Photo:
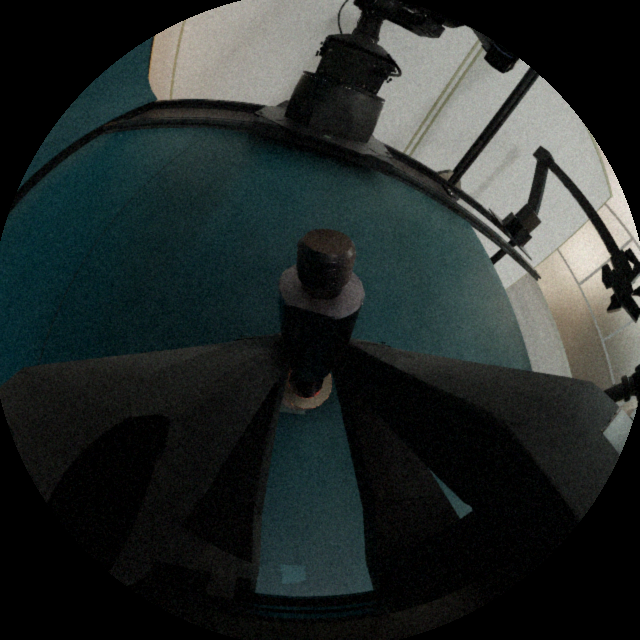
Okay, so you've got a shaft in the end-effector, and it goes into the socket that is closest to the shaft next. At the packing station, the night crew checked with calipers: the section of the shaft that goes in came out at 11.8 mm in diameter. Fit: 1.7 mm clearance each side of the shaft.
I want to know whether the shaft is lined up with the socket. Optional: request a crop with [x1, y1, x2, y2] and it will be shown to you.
[260, 320, 380, 440]
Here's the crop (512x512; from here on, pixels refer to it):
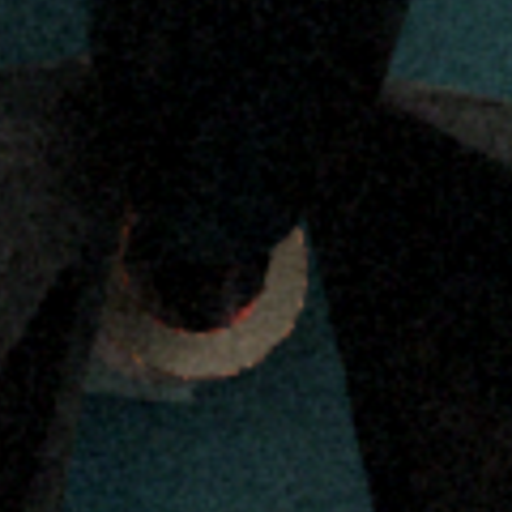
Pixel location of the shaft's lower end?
(207, 271)
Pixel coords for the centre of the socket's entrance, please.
(195, 260)
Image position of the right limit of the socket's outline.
(265, 266)
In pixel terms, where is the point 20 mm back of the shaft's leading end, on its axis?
(220, 175)
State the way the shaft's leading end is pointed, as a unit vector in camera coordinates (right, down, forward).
[-0.10, 0.63, 0.77]
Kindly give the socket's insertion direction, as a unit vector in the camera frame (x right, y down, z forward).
[-0.33, 0.46, 0.83]
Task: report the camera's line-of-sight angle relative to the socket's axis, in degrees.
21
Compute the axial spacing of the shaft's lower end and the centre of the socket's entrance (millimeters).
4.5
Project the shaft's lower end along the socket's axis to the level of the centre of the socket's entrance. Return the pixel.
(194, 280)
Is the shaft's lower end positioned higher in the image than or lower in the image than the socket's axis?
Lower
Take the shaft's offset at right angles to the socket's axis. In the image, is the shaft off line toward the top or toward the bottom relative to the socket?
Toward the bottom
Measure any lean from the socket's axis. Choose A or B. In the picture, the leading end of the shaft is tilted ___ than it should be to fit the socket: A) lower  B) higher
A
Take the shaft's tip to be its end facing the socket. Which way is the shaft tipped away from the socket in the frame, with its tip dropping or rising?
dropping
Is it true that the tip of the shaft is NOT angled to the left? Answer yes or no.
yes
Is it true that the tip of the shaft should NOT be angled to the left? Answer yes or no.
no
